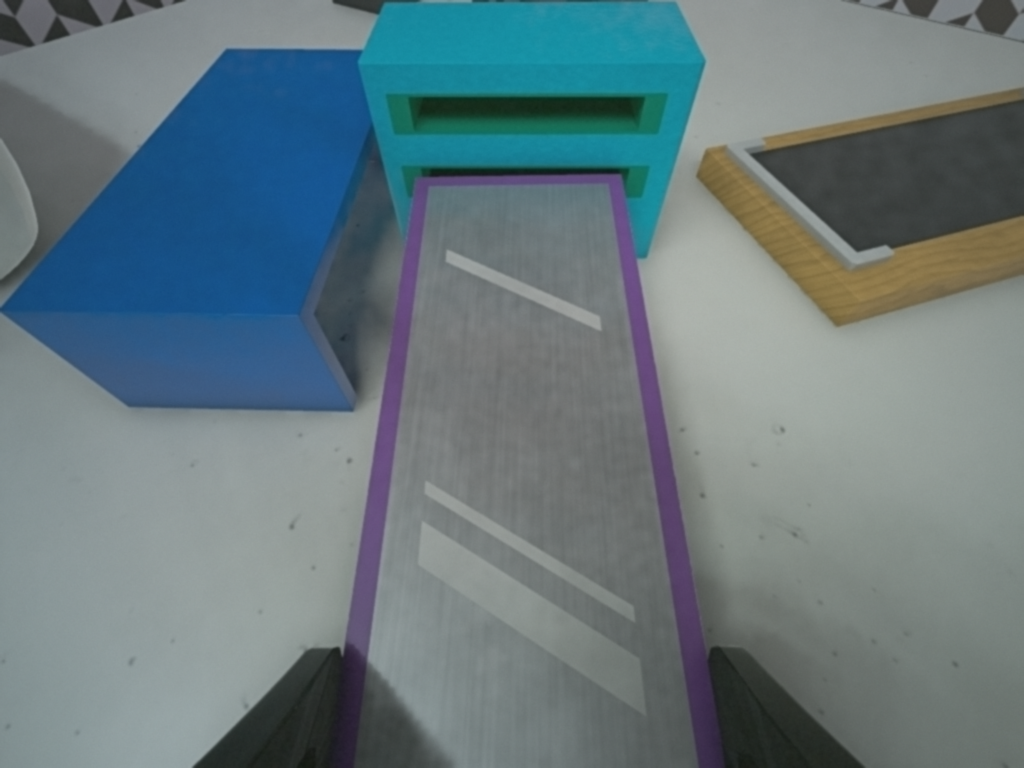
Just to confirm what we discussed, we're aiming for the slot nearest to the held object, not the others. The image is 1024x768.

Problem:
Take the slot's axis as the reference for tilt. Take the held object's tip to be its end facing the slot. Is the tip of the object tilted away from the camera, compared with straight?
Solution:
No

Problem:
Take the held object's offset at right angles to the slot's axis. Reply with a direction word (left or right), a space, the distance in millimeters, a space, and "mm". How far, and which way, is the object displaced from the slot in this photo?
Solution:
left 2 mm

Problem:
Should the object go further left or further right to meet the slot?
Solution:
right
